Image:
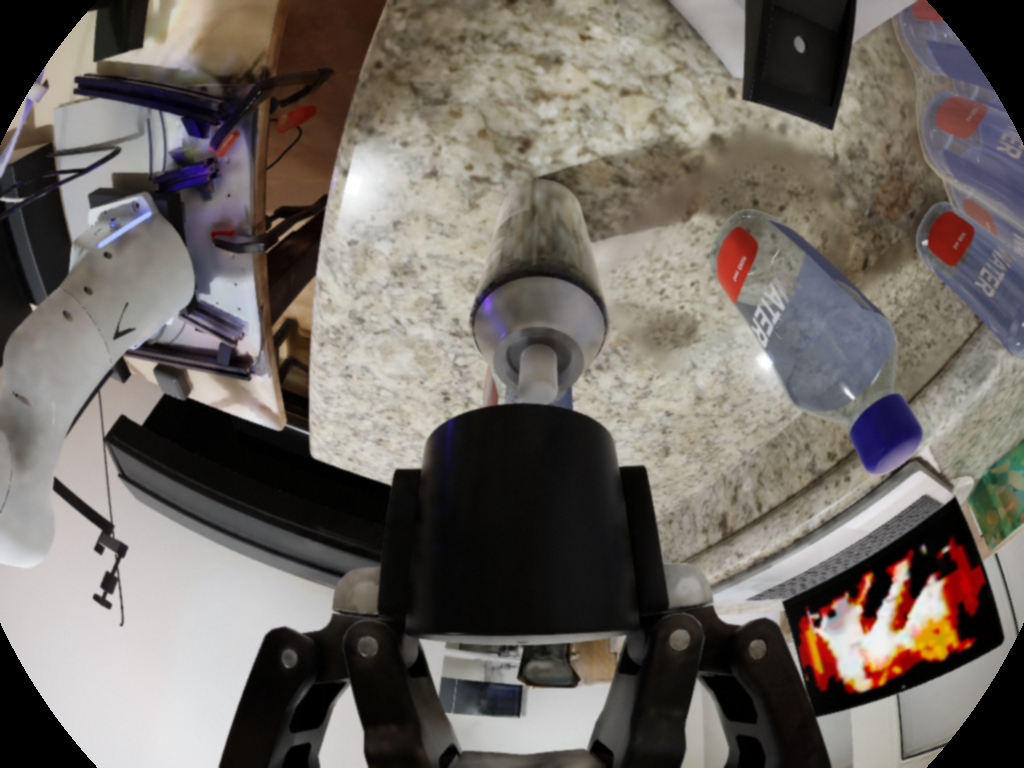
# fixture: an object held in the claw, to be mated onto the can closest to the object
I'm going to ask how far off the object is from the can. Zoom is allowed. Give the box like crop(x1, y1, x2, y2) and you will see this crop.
crop(340, 370, 680, 710)
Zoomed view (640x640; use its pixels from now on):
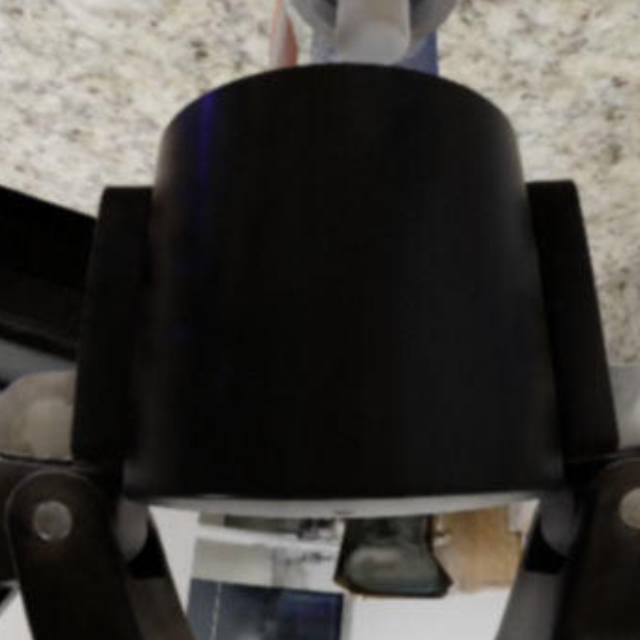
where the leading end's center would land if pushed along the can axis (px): [346, 58]
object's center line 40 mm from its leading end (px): [343, 453]
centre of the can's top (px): [372, 46]
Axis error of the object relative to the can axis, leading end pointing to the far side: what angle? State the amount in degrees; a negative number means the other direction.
-6
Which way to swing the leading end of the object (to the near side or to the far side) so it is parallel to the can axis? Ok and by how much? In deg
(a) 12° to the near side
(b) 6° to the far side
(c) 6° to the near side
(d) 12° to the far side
b
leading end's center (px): [338, 170]
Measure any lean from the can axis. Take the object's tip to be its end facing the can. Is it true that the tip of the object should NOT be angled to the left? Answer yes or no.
yes
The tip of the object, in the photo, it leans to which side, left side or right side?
left
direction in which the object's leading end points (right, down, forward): [-0.01, -0.76, 0.65]
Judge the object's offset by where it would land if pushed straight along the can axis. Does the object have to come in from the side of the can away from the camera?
Yes
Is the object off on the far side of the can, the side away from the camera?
Yes
